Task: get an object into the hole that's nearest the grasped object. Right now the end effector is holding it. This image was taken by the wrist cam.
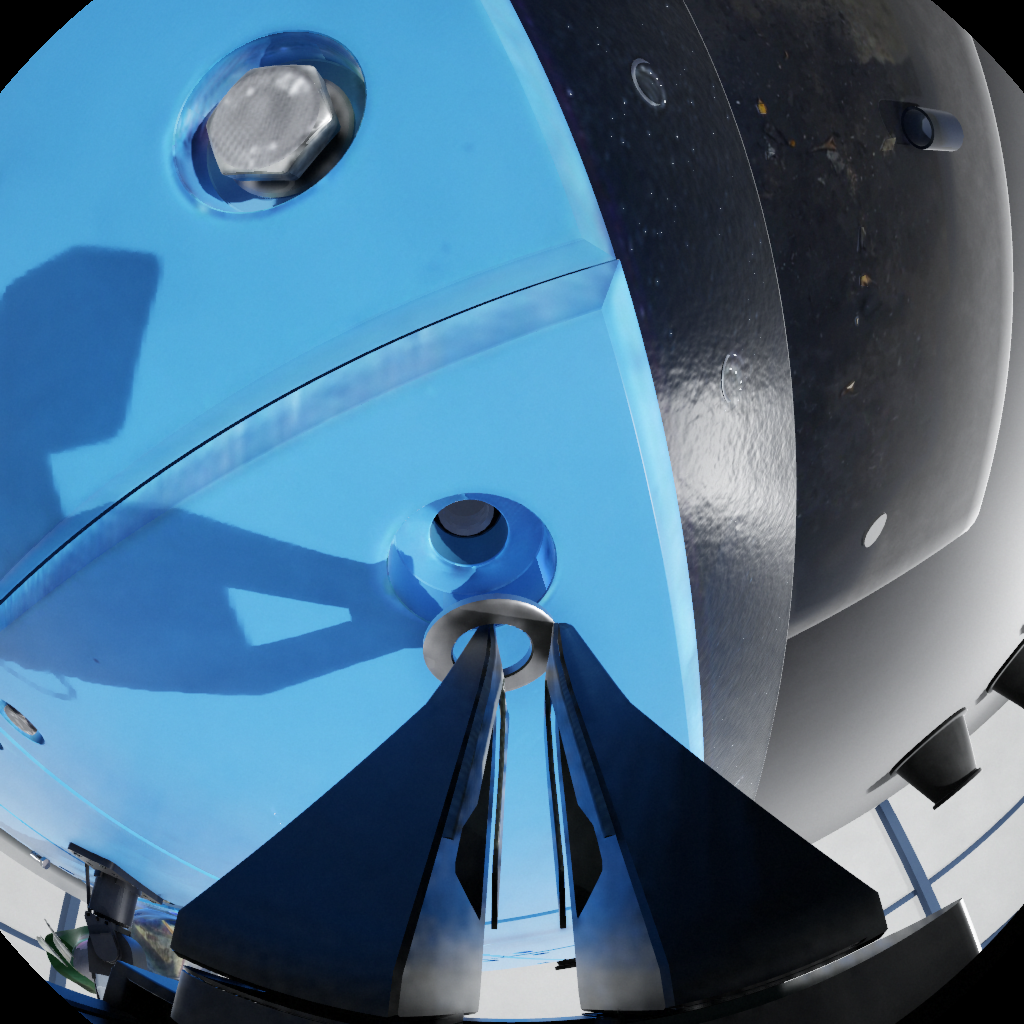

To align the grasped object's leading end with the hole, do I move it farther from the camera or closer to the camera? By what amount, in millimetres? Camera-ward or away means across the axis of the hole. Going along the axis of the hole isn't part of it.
closer, 9.2 mm
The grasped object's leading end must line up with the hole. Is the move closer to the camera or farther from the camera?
closer
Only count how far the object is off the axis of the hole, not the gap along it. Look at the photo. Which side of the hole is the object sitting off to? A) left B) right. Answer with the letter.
B
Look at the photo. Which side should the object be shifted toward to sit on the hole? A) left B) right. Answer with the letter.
A
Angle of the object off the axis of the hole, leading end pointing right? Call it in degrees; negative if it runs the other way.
-0.4
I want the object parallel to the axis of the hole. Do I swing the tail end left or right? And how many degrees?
left, 0.4°
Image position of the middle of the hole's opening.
[472, 569]
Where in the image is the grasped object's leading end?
[491, 644]
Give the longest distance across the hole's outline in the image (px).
169 px
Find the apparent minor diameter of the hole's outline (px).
136 px
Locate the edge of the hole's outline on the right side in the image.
[556, 560]
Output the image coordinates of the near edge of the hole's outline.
[463, 494]
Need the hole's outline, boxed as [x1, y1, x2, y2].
[387, 494, 556, 630]
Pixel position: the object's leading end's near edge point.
[485, 592]
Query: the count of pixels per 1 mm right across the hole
4.2
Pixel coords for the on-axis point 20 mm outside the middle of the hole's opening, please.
[478, 628]
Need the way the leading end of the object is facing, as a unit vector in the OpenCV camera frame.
[-0.13, -0.48, 0.87]
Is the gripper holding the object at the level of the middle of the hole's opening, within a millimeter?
no
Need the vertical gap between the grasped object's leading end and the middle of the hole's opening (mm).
16.1 mm
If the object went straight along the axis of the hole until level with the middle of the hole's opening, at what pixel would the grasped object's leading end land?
[485, 598]
